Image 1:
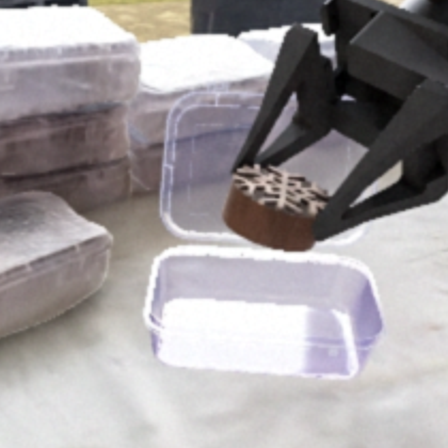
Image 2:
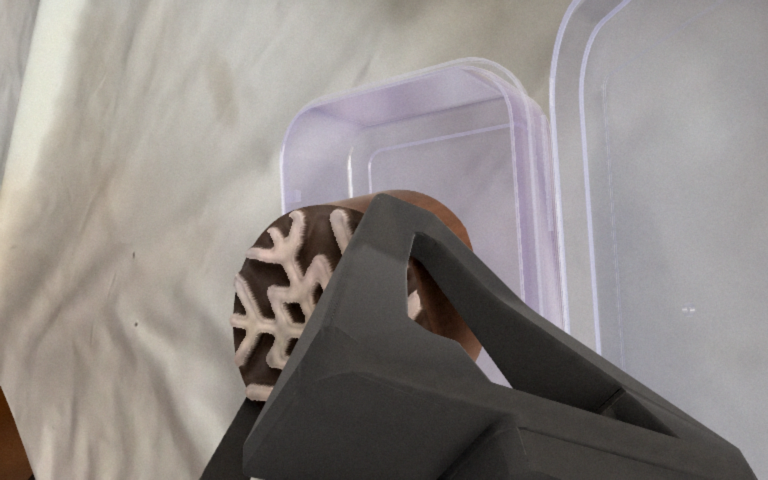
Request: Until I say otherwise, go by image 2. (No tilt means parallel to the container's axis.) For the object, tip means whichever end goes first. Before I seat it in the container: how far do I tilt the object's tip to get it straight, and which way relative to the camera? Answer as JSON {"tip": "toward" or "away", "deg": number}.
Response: {"tip": "toward", "deg": 2}
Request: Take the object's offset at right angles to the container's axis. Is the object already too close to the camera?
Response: Yes
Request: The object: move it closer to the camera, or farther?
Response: Farther
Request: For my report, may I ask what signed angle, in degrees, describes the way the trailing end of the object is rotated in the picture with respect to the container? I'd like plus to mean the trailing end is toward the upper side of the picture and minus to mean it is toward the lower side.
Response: -9°
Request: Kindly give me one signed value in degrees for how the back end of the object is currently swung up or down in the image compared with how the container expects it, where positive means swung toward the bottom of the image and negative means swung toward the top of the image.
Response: +9°
